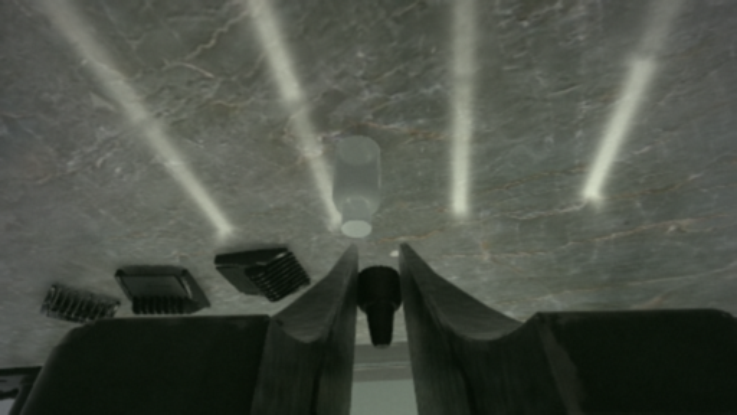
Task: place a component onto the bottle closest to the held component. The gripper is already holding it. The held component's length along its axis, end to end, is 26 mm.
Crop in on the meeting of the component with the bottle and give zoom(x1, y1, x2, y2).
zoom(230, 170, 440, 380)
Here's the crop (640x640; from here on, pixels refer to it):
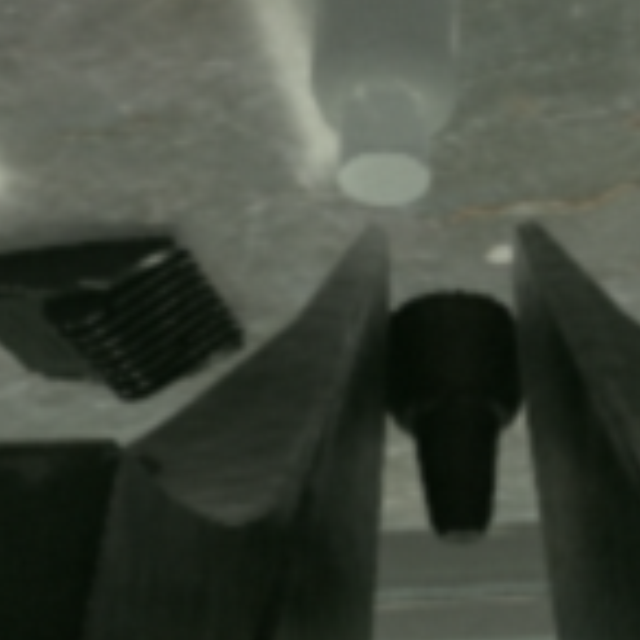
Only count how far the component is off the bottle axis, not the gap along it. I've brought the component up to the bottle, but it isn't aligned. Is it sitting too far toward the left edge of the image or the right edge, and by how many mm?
The right edge, 8.0 mm
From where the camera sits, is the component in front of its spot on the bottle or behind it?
behind
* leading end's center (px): [450, 323]
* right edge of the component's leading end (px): [514, 321]
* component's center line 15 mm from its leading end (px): [456, 443]
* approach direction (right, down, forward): [0.00, -0.78, 0.62]
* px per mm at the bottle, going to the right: 8.0
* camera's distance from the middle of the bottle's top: 15.4 cm
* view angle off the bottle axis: 54.5°
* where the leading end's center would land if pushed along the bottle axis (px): [447, 192]
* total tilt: 1.8°
